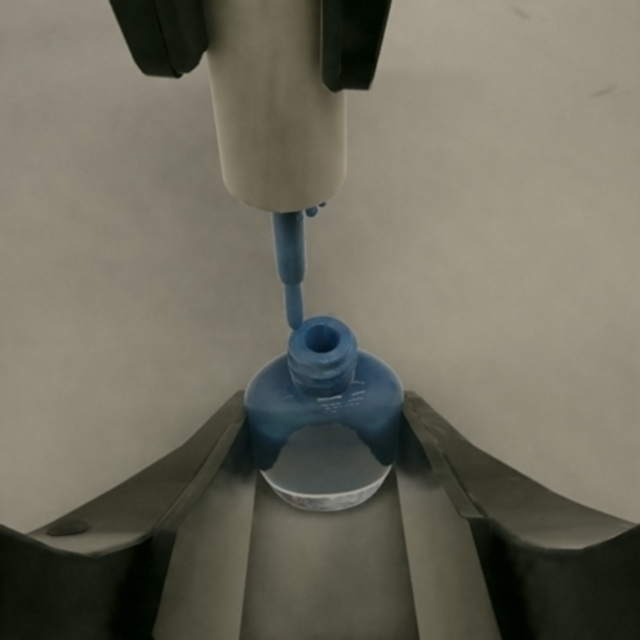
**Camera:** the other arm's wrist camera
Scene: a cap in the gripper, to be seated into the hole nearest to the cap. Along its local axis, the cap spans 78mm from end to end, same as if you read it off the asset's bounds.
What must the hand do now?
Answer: Move the cap 0.0046 m right and 0.0013 m toward the camera. Then slide it straight in.
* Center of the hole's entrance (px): (321, 338)
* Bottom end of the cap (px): (295, 327)
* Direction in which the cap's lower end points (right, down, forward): [0.01, 0.62, 0.78]
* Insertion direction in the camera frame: [0.01, 0.63, 0.78]
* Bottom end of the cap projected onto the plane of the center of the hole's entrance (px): (295, 333)
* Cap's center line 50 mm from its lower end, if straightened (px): (277, 62)
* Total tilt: 0 degrees
